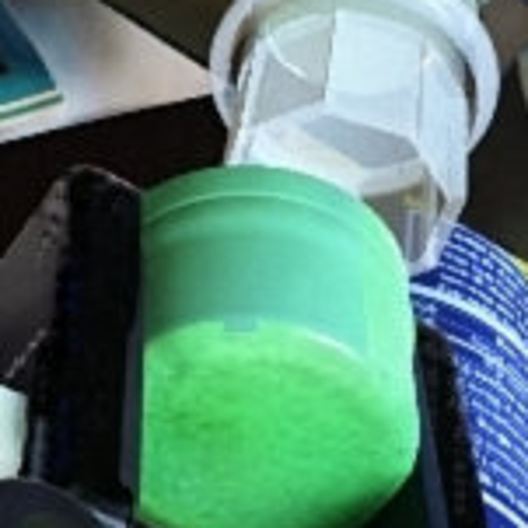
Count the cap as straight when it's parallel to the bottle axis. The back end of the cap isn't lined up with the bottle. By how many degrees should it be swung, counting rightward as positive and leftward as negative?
-7°
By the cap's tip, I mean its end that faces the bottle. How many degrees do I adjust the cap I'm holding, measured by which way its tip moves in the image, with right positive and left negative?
7°
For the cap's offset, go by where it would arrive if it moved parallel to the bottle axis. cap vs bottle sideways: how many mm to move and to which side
6.3 mm, right
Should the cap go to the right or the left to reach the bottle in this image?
The right
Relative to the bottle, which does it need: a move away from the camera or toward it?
toward
